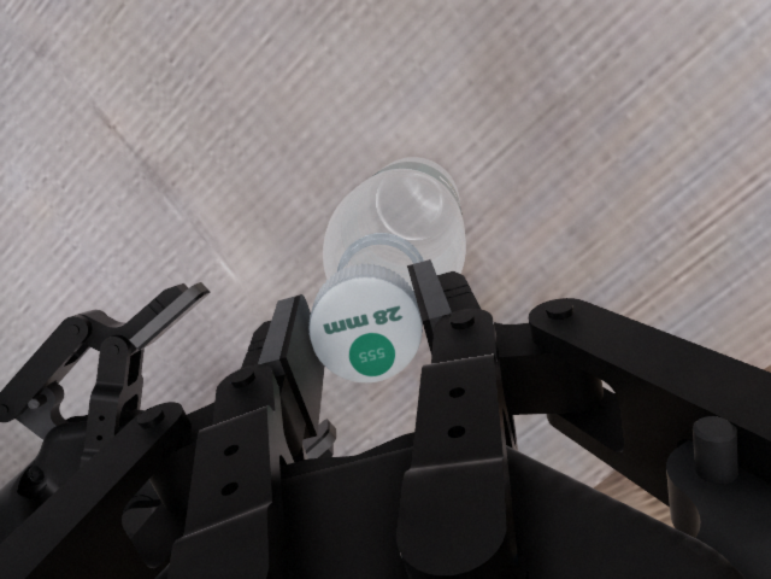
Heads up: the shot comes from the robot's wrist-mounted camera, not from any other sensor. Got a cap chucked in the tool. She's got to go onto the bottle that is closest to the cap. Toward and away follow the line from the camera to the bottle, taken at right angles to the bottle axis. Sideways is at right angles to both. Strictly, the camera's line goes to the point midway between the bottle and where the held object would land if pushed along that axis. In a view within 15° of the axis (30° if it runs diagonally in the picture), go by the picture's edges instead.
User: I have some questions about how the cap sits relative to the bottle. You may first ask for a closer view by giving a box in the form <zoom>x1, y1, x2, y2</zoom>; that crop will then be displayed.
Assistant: <zoom>280, 200, 470, 390</zoom>
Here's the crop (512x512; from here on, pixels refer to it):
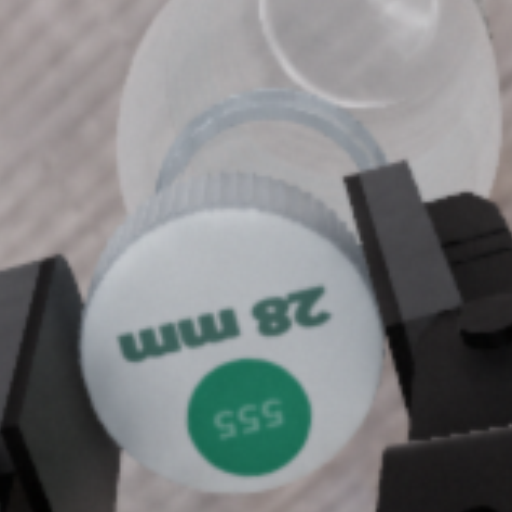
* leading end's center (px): (234, 313)

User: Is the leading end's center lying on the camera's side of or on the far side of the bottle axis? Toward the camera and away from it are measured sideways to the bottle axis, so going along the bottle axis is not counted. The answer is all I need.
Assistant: far side

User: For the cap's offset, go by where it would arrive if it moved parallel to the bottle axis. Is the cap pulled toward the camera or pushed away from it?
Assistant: pushed
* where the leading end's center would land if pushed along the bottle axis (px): (258, 262)
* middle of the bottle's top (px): (261, 247)
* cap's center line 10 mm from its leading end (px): (232, 342)
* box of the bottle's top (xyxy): [154, 140, 369, 352]
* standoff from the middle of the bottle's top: 20.7 mm

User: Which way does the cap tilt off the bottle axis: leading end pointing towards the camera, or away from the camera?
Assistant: away

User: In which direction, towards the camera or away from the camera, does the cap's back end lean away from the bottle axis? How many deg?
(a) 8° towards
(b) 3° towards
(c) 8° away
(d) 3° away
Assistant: b

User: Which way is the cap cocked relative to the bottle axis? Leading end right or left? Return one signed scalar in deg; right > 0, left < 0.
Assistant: -6
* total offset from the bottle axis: 1.9 mm
